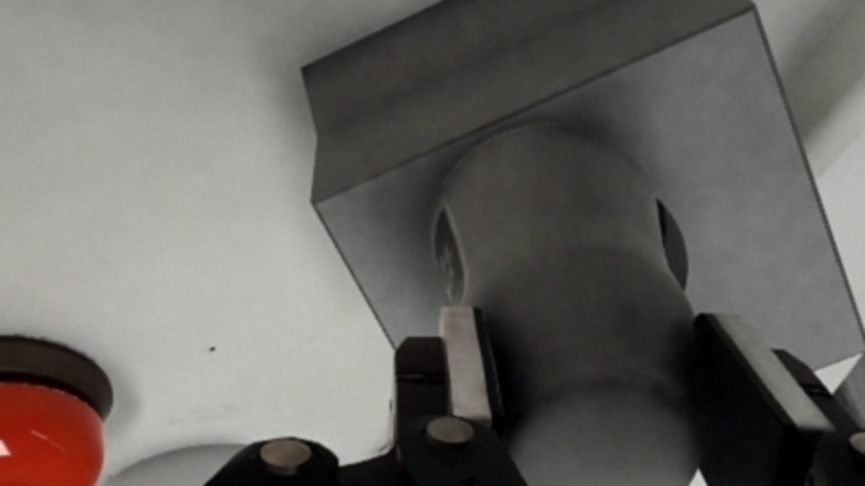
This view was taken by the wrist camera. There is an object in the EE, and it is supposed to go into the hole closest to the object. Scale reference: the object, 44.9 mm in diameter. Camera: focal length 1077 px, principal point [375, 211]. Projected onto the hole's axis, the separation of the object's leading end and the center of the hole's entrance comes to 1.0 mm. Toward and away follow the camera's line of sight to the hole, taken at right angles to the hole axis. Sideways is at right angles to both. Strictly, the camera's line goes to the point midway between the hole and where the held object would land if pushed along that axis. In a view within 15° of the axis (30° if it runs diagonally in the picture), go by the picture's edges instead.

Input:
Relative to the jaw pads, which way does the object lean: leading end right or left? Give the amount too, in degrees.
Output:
0°

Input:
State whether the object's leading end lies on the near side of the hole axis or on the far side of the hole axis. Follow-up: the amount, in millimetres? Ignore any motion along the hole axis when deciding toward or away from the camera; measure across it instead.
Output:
13 mm to the near side

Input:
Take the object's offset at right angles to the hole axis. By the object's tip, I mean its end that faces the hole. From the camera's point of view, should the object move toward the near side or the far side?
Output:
Toward the far side.

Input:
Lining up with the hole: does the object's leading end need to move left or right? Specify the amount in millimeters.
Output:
1 mm right

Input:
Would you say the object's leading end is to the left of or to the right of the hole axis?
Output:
left
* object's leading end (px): [542, 228]
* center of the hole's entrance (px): [566, 280]
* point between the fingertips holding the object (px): [581, 371]
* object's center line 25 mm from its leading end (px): [560, 295]
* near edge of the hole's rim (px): [532, 177]
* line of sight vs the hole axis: 31°
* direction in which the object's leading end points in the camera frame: [0.02, -0.45, 0.89]
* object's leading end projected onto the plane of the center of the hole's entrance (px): [542, 226]
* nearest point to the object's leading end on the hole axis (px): [567, 282]
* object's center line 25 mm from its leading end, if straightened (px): [563, 292]
